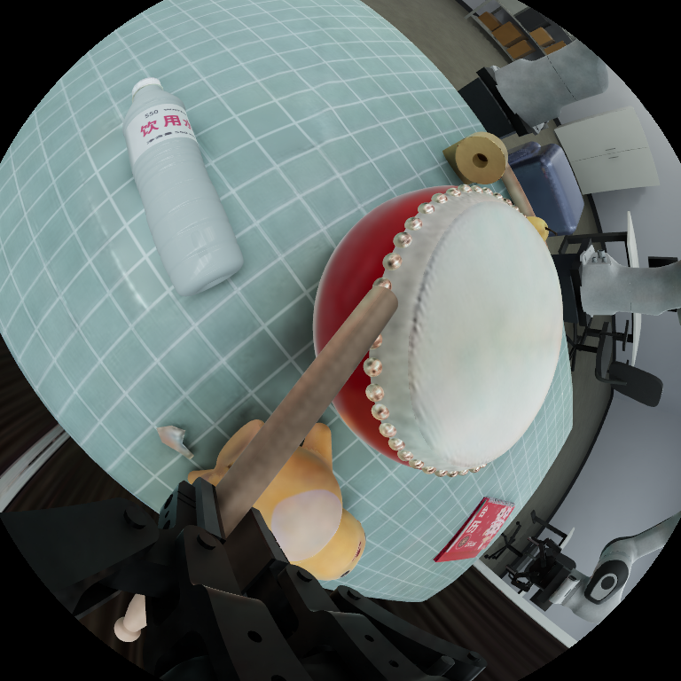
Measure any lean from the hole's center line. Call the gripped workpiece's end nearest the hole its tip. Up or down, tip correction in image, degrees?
Down 2.9°
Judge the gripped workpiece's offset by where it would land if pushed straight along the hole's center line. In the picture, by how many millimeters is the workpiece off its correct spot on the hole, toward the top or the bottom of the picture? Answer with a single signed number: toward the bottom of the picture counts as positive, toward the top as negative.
+4.5 mm
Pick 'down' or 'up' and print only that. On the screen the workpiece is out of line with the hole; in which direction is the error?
down
